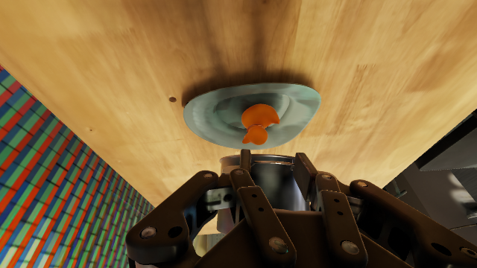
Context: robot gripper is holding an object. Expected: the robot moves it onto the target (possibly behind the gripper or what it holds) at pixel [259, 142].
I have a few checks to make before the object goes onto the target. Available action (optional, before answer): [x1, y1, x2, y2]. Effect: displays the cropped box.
[210, 80, 340, 210]
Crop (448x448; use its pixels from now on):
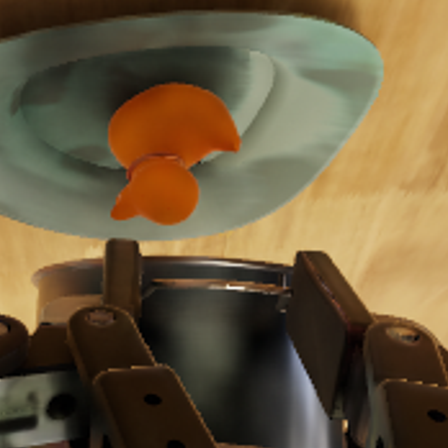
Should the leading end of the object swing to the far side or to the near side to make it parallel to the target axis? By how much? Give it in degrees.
20 degrees to the far side
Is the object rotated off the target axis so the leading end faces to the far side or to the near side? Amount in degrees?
20 degrees to the near side
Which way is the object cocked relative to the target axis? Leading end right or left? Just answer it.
Right
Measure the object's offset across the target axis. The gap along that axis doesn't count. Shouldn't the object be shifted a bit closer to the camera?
No
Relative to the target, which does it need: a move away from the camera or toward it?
away
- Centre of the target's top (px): (170, 216)
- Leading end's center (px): (185, 285)
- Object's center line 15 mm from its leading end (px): (184, 334)
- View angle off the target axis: 54 degrees
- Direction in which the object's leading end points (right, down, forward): [0.05, -0.95, 0.30]
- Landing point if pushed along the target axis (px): (170, 201)
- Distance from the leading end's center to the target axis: 8.9 mm
